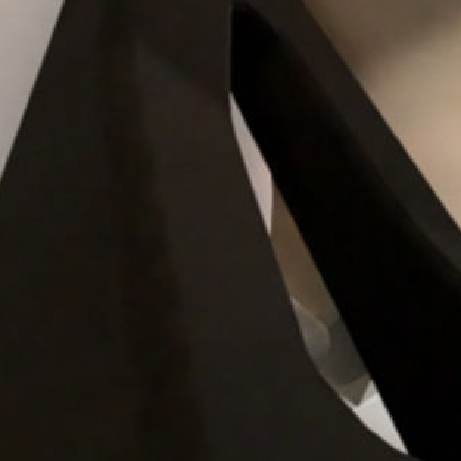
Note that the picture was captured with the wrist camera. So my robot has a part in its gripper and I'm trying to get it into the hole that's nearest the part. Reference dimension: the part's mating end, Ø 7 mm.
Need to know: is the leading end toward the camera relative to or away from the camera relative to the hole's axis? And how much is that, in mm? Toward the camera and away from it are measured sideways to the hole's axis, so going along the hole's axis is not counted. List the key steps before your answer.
Leading end at (299, 357), hole at (353, 342)
Gap along the axis ≈ 0.5 mm
Pushed straight in, it lands at (303, 360)
Its miss has a component of 29.0 px away from the camera
Scale that way ≈ 6.71 px/mm
Offset = 29.0 / 6.71 = 4.3 mm
Answer: away, 4.3 mm

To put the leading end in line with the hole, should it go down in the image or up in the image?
up

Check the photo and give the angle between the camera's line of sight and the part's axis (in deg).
56°

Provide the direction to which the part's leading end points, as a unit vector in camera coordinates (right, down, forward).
[0.69, 0.65, 0.30]

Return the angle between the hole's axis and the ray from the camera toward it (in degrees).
55°
